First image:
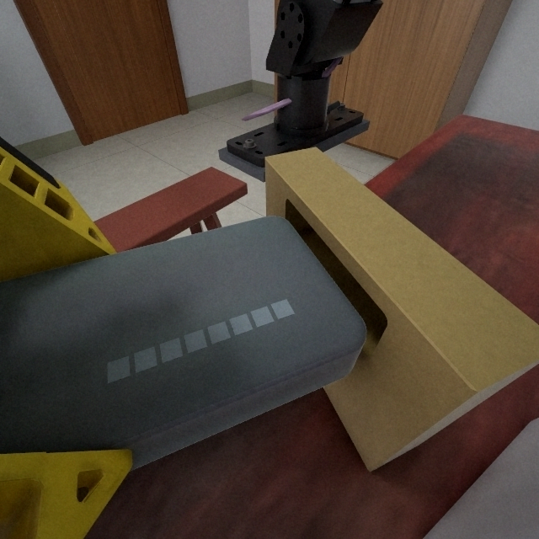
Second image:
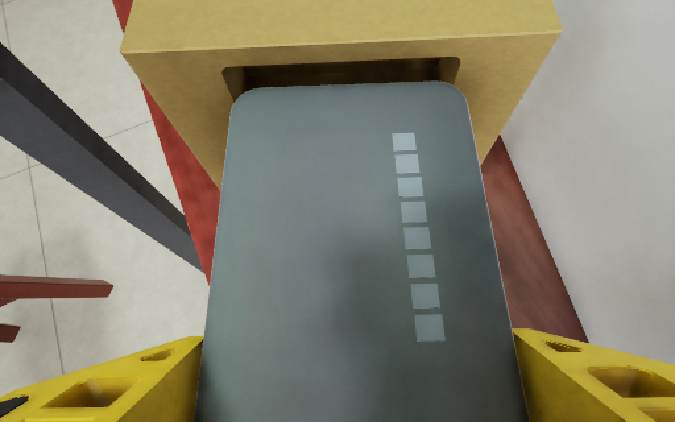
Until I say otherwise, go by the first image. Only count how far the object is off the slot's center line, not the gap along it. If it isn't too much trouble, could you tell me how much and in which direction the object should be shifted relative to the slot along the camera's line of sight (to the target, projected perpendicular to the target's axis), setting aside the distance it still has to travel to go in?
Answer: 2.5 mm toward the camera

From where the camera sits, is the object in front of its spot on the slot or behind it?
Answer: behind

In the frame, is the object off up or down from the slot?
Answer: down
